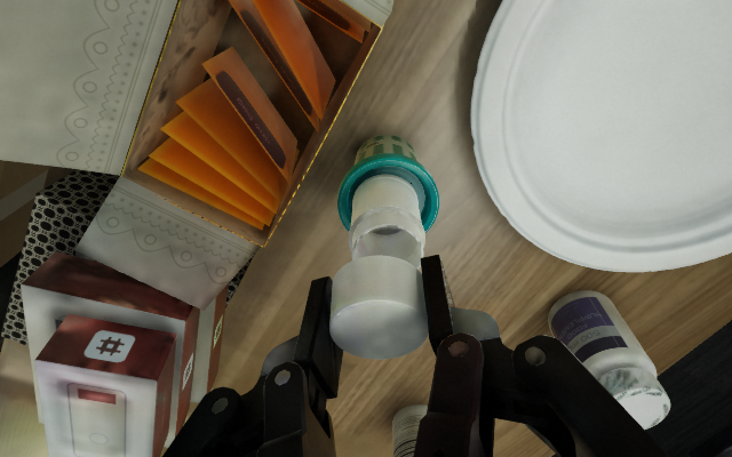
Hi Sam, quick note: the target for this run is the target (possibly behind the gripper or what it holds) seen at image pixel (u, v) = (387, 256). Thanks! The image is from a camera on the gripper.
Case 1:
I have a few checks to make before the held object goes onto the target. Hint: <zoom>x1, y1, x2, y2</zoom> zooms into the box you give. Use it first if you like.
<zoom>270, 160, 480, 370</zoom>
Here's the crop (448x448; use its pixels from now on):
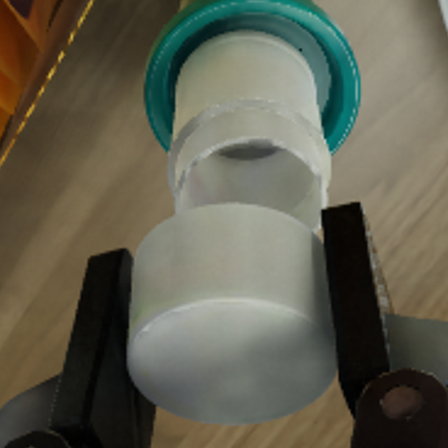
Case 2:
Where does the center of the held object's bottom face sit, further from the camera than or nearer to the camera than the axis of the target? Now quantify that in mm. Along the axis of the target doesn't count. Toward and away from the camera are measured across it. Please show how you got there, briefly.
Leading end at (231,270), target at (250,204)
Gap along the axis ≈ 27.6 mm
Pushed straight on, it lands at (231,181)
Its miss has a component of 23.2 px nearer to the camera
Scale that way ≈ 4.39 px/mm
Offset = 23.2 / 4.39 = 5.3 mm
Answer: nearer, 5.3 mm
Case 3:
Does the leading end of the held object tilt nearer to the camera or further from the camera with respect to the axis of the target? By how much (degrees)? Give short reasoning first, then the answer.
If it were straight, the held object would be seen about 38° from end-on
It's seen about 49° from end-on
Its rear end leans 49 - 38 = 11° further from the camera, so its leading end points nearer to the camera
Answer: nearer, 11°
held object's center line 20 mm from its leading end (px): (232,372)
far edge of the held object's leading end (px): (232,331)
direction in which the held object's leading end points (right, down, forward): [0.01, -0.67, 0.74]
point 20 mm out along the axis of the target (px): (251,268)
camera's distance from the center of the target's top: 19.1 cm
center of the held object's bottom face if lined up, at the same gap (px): (252,295)
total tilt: 12°
